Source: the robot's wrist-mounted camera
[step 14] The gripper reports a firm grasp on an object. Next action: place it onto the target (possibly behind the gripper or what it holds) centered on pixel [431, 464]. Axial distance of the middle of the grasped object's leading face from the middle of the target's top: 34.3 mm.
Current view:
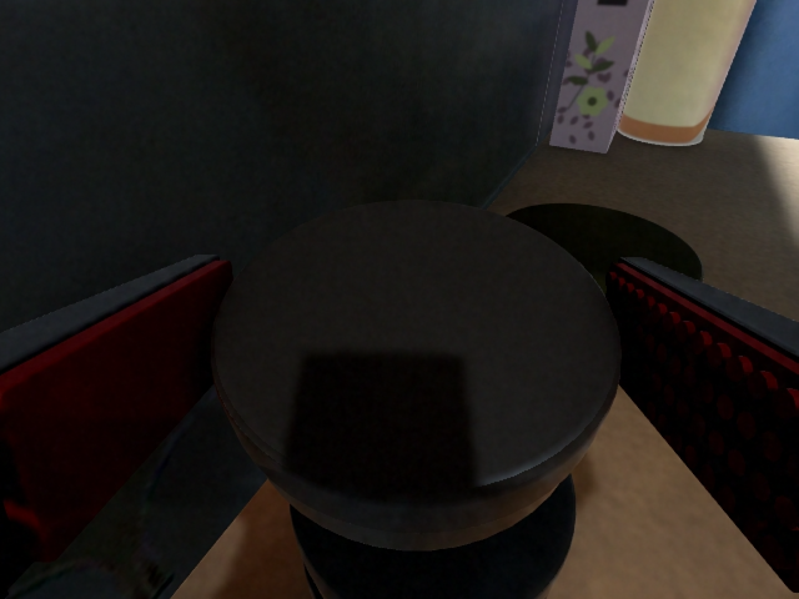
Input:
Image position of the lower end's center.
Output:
x=412, y=377
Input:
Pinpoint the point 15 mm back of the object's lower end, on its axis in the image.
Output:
x=413, y=335
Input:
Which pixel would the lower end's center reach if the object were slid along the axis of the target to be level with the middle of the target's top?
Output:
x=409, y=463
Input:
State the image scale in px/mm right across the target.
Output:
3.6
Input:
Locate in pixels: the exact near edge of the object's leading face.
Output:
x=397, y=552
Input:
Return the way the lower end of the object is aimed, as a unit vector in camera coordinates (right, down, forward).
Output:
[0.01, 0.72, 0.69]
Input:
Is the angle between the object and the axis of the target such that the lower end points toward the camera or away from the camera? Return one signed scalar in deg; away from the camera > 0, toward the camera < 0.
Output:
7
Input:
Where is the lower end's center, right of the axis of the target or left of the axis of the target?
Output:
left
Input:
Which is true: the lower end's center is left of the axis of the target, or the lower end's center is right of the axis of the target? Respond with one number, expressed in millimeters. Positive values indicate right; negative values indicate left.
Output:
-6.2
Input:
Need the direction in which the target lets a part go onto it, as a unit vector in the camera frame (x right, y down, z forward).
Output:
[-0.01, 0.80, 0.60]
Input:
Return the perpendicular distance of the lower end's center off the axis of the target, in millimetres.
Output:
6.2
